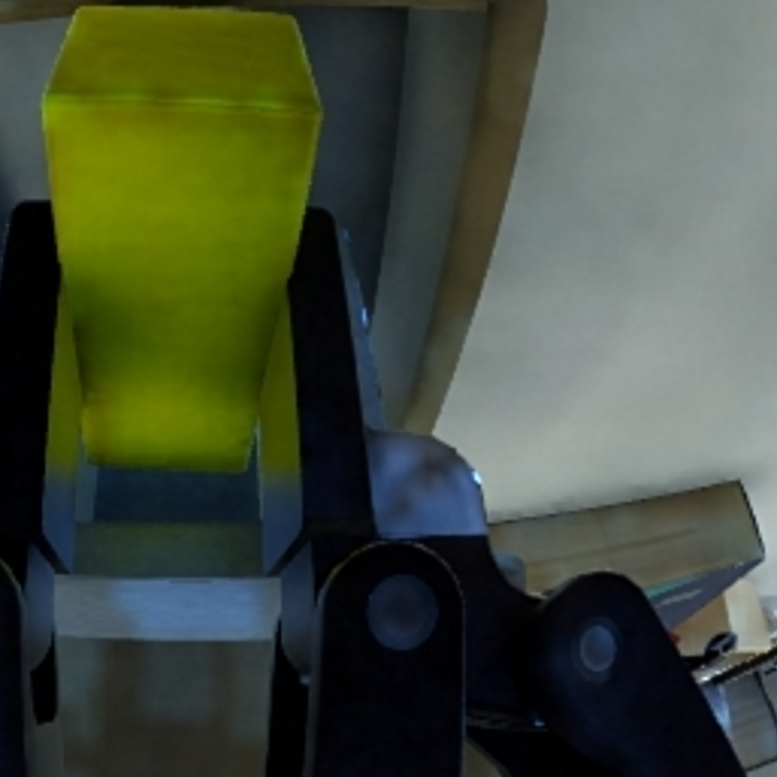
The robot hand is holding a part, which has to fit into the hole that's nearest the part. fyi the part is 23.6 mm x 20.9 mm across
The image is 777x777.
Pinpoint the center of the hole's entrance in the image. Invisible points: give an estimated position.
[168, 447]

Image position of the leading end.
[168, 413]

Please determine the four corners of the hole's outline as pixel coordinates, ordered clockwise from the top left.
[87, 382], [258, 378], [264, 521], [68, 521]

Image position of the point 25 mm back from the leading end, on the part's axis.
[173, 303]

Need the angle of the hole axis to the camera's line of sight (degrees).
32

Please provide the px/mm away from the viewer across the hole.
5.5

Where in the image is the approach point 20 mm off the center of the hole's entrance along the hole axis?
[155, 365]

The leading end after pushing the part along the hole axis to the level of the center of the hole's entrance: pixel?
[169, 419]

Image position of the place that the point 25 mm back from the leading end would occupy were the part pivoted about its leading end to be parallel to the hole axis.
[151, 302]

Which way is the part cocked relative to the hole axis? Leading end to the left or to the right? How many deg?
6 deg left

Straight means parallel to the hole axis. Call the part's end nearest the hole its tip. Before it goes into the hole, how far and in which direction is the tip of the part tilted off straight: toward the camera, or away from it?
2° away from the camera

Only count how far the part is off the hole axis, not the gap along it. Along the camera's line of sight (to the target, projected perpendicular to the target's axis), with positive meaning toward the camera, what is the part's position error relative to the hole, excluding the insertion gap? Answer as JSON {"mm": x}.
{"mm": -5}
